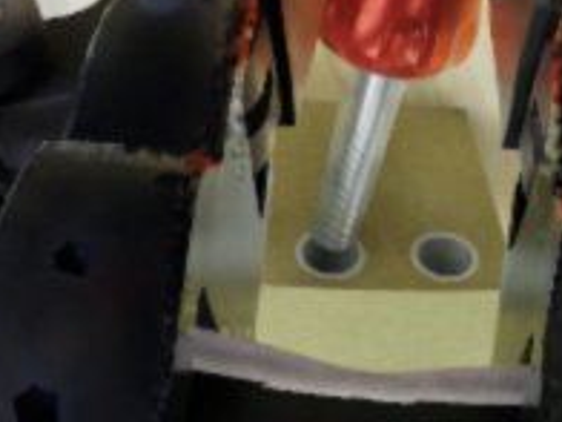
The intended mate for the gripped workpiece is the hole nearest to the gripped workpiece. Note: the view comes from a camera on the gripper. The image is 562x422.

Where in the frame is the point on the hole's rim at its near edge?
(327, 273)
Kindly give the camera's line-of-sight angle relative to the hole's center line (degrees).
44 degrees
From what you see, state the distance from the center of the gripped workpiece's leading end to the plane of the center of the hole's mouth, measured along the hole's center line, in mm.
4.3 mm
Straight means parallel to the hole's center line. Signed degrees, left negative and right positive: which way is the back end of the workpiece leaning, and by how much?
+6°
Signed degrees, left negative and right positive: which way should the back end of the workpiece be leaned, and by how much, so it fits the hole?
-6°
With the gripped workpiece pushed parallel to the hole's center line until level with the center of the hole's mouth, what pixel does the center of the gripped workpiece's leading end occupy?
(331, 247)
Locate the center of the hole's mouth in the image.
(330, 252)
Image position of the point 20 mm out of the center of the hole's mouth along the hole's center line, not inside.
(339, 184)
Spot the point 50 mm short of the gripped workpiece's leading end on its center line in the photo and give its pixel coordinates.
(386, 40)
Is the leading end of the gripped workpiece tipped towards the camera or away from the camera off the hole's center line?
away
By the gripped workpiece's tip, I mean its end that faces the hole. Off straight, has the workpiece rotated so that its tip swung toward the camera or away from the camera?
Away from the camera
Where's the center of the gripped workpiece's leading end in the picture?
(333, 234)
